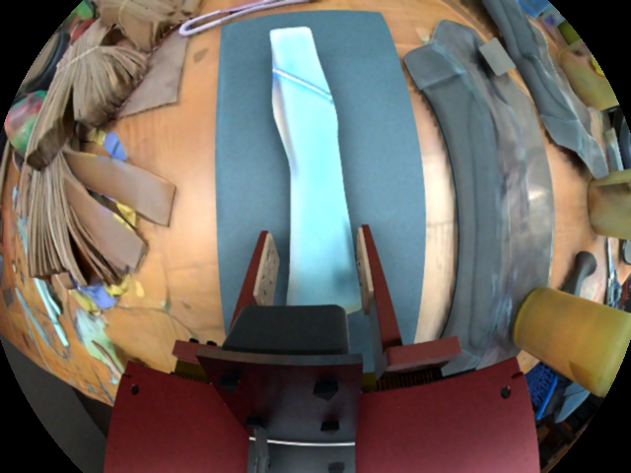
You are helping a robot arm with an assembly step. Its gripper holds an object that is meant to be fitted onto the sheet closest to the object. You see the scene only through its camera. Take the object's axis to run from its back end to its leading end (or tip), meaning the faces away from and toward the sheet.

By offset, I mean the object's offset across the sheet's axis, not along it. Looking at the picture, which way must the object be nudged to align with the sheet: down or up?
Down
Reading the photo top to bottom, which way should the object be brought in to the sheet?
Toward the bottom
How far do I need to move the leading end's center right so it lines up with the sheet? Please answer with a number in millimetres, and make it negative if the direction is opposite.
-2.0
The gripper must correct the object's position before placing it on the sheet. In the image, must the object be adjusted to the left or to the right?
To the left
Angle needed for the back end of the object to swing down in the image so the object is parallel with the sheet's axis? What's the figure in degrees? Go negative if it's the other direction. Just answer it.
-6.3
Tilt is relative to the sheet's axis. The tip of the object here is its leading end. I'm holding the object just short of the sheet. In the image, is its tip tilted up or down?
Up
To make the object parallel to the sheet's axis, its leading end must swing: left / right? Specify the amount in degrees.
Left, 4.7°
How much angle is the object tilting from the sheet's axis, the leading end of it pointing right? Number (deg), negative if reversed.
4.7
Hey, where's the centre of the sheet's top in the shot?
(313, 245)
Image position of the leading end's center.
(316, 218)
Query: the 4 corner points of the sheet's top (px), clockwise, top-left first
(223, 19), (393, 14), (394, 438), (244, 441)
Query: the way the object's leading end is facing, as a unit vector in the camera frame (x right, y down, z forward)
[0.08, -0.19, 0.98]
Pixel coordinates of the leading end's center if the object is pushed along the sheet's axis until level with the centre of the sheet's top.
(316, 218)
